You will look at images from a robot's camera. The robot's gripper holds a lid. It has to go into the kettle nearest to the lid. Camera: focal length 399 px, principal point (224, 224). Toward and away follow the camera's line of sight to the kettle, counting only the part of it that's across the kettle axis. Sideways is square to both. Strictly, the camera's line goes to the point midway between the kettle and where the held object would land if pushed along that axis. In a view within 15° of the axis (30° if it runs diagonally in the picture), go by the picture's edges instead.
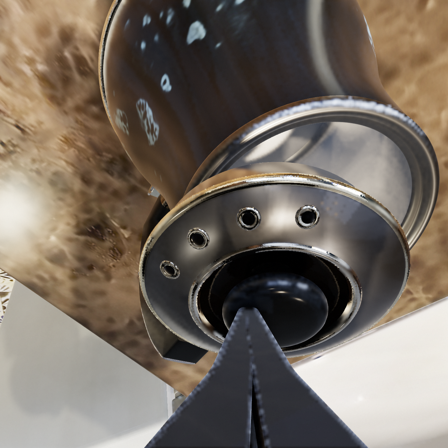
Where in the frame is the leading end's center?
(268, 252)

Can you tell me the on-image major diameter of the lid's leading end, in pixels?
218 px

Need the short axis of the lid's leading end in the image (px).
156 px

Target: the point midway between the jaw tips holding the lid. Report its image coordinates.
(247, 324)

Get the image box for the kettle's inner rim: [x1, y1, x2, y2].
[189, 114, 430, 309]

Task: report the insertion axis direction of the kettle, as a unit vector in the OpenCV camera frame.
[-0.16, -0.63, 0.76]

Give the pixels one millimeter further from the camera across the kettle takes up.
2.0

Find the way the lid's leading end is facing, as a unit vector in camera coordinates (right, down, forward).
[0.01, -0.65, 0.76]

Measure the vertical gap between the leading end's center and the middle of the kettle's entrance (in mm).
6.7 mm

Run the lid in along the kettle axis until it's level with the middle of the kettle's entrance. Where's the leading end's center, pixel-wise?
(263, 238)

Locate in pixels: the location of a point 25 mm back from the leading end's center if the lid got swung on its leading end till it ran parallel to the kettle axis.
(290, 312)

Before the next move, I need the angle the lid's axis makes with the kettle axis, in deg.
10 degrees
